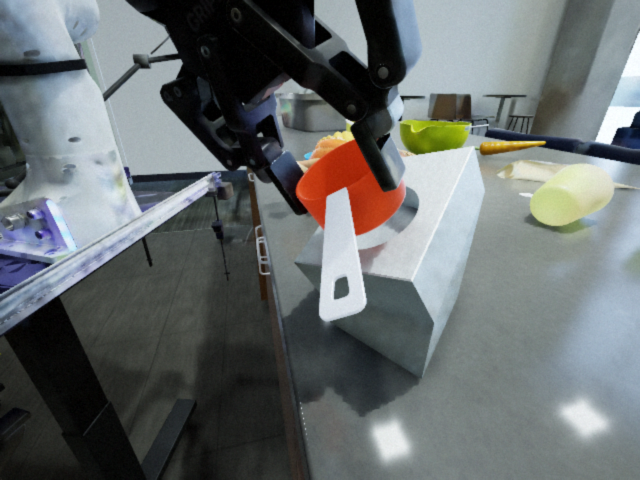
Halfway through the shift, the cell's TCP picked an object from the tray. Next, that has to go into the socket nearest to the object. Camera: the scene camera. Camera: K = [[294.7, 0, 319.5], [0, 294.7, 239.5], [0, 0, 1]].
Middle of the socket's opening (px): (372, 214)
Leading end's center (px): (363, 208)
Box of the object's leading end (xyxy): [326, 180, 405, 239]
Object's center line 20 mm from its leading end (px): (349, 183)
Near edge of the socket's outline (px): (387, 241)
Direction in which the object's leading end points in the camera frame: [0.50, 0.68, 0.53]
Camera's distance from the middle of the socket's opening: 20.5 cm
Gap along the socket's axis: 11.6 mm
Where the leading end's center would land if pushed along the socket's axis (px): (370, 220)
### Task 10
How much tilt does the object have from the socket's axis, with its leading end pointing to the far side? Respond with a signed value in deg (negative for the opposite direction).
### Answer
-1
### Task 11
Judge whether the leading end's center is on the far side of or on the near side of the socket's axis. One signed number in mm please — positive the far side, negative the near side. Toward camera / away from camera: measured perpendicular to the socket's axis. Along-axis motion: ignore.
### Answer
-4.9
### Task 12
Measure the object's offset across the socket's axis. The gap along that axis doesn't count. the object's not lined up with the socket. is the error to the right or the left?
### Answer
to the left
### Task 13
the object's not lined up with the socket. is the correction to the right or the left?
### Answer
to the right
